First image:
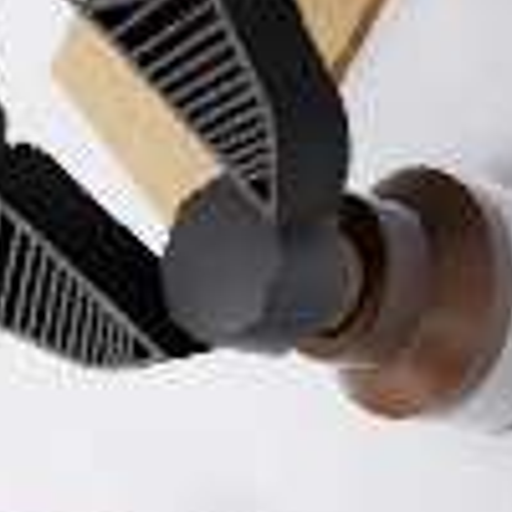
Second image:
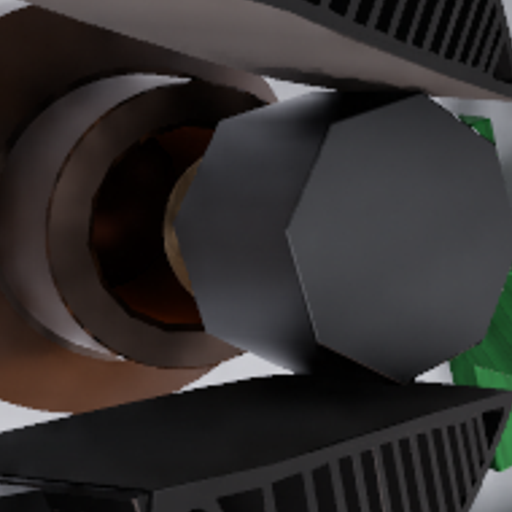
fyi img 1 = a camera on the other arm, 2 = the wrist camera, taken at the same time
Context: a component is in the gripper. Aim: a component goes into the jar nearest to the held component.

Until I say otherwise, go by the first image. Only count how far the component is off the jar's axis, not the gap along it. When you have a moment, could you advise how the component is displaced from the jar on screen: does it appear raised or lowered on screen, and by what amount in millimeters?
Lowered, 2 mm
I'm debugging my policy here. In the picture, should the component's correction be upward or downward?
Upward
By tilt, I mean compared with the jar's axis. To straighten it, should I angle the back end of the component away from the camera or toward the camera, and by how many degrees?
Away from the camera, 7 degrees
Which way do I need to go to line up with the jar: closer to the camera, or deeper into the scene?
Deeper into the scene.
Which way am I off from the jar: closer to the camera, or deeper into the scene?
Closer to the camera.
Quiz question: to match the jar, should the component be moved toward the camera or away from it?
Away from it
